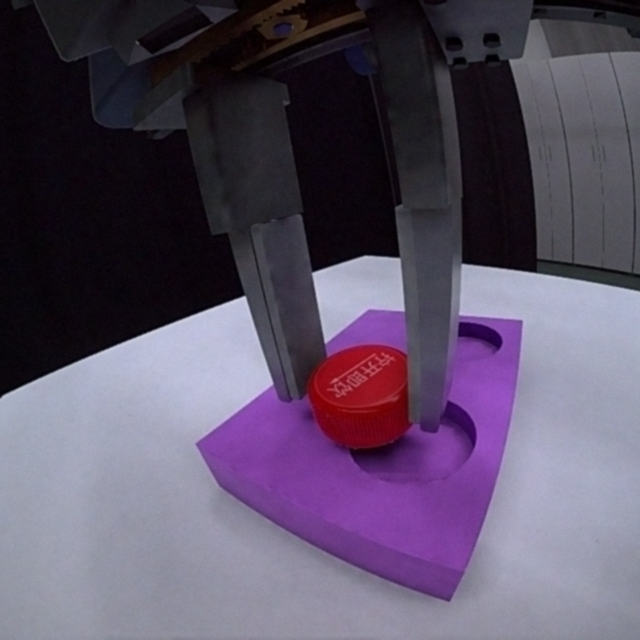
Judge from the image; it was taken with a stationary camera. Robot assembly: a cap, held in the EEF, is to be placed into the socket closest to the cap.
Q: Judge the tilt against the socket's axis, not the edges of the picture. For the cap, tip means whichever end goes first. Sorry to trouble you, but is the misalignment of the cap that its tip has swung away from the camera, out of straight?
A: Yes
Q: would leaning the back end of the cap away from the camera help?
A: yes
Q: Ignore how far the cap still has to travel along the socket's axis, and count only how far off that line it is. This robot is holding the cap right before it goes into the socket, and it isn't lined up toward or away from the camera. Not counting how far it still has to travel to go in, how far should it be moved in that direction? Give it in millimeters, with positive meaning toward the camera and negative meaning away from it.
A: +6.9 mm
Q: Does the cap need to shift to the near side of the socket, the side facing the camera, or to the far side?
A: near
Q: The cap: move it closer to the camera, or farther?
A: Closer
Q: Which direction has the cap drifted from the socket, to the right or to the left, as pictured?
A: It has drifted to the left.
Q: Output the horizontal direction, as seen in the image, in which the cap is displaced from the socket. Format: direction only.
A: left
